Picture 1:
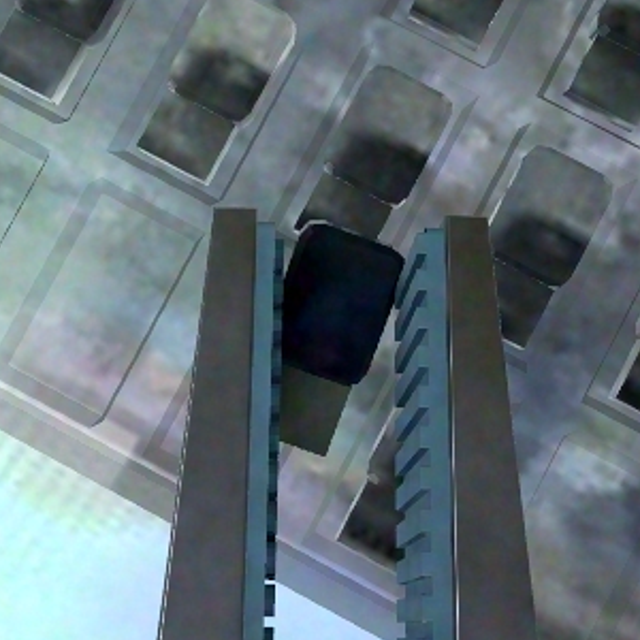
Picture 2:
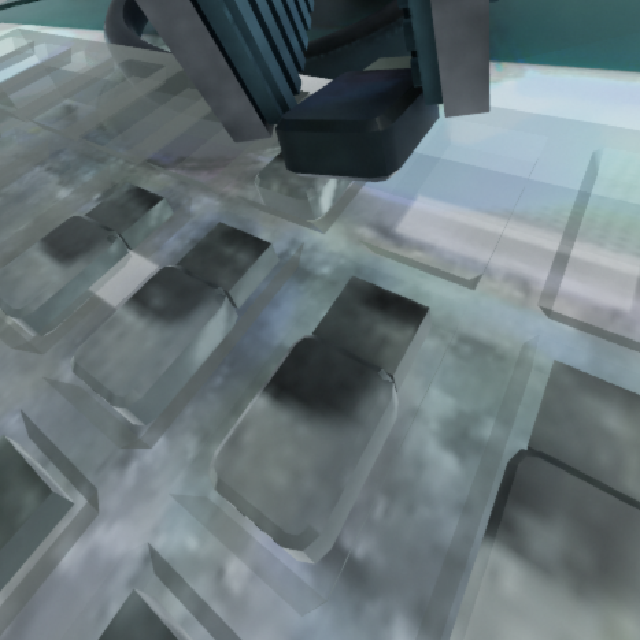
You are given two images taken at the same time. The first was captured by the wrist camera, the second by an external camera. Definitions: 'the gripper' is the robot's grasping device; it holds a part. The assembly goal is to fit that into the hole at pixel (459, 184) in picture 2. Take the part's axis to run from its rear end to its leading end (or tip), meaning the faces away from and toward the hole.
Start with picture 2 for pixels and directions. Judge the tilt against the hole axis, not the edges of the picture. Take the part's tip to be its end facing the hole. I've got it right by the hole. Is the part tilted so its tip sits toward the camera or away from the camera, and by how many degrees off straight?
Tip toward the camera, 13°
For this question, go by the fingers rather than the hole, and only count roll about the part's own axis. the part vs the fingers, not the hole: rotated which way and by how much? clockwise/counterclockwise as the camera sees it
clockwise, 18°
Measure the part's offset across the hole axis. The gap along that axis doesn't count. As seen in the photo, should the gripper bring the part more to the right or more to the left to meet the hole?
It should bring it more to the right.
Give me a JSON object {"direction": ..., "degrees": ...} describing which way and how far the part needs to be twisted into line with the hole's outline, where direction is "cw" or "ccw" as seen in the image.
{"direction": "cw", "degrees": 8}
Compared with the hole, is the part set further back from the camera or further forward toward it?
Further forward
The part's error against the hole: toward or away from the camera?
Toward
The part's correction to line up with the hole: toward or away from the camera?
Away
